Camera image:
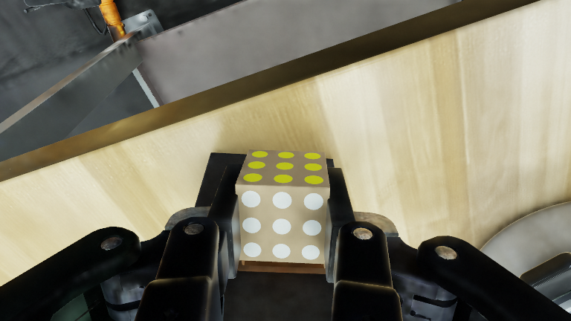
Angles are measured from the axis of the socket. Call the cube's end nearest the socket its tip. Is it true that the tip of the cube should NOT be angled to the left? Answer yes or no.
no
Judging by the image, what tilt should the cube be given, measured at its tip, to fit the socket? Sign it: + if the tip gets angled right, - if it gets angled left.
-4.0°
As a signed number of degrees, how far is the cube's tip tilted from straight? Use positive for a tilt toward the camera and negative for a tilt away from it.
+10.0°
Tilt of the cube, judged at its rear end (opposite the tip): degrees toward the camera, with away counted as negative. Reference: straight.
-10.0°
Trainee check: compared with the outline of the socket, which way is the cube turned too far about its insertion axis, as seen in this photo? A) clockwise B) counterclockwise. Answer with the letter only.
A
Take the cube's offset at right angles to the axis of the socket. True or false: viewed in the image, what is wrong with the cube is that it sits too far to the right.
False
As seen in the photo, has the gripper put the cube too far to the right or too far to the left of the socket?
It has put it too far to the left.
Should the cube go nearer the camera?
No
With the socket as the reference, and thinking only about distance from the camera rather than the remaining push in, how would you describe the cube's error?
Closer to the camera than the target
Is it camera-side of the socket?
Yes.
